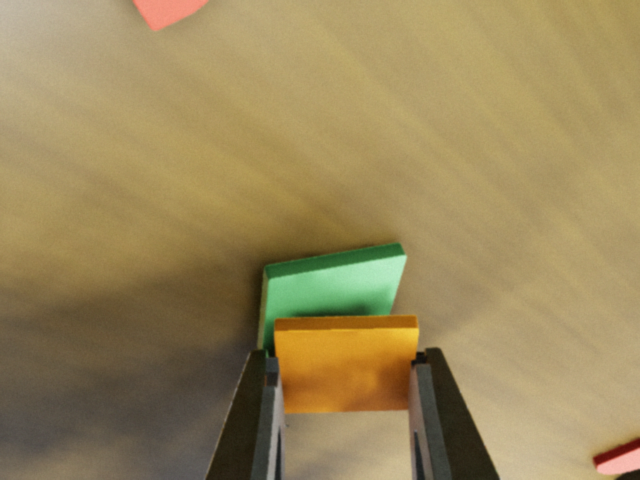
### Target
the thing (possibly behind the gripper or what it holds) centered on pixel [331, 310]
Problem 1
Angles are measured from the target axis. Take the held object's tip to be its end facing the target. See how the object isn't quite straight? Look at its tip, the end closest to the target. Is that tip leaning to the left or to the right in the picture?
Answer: Right
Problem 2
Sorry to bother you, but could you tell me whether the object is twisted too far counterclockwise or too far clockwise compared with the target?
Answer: Counterclockwise
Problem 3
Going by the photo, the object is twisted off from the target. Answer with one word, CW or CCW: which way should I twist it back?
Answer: CW
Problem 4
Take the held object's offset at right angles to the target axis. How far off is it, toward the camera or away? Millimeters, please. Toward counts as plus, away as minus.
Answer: -8.2 mm
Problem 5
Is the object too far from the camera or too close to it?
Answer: Too far from the camera, by 8.2 mm.
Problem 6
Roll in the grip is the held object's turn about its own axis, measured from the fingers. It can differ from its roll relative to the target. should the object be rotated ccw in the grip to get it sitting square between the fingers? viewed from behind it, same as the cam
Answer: yes
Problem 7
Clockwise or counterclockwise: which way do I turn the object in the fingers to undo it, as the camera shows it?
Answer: counterclockwise
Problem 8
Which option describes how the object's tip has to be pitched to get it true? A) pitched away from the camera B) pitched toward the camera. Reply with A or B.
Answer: B
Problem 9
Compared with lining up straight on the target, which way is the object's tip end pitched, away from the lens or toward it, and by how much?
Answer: Away from the lens, 10°
